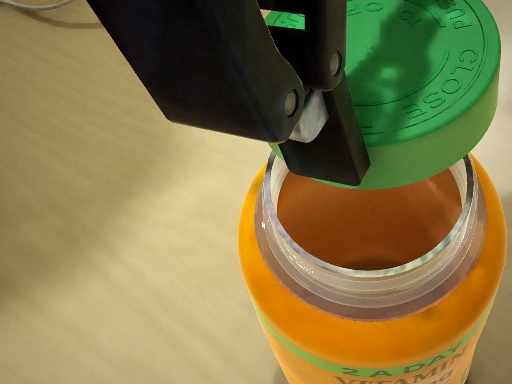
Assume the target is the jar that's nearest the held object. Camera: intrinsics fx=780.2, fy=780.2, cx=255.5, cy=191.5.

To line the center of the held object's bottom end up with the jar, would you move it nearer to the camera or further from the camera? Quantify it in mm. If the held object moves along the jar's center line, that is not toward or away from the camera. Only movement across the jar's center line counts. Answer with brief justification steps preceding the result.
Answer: Lower end at [374, 92], jar at [367, 178]
Gap along the axis ≈ 11.5 mm
Pushed straight on, it lands at [374, 113]
Its miss has a component of 64.8 px further from the camera
Scale that way ≈ 2.89 px/mm
Offset = 64.8 / 2.89 = 22.4 mm
So: 22.4 mm nearer

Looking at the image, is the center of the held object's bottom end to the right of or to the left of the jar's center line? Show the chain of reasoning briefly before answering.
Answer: Lower end at [374, 92], jar at [367, 178]
Gap along the axis ≈ 11.5 mm
Pushed straight on, it lands at [374, 113]
Its miss has a component of 8.1 px to the right
Scale that way ≈ 3.35 px/mm
Offset = 8.1 / 3.35 = 2.4 mm
So: right

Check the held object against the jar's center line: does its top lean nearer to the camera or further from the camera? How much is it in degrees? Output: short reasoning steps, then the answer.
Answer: If it were straight, the held object would be seen about 33° from end-on
It's seen about 43° from end-on
Its top leans 43 - 33 = 10° further from the camera, so its lower end points nearer to the camera
So: 10° further
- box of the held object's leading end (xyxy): [257, 11, 497, 188]
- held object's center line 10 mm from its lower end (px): [371, 68]
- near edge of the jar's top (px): [368, 277]
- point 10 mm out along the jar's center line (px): [366, 162]
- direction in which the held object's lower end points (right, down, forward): [0.19, 0.58, 0.80]
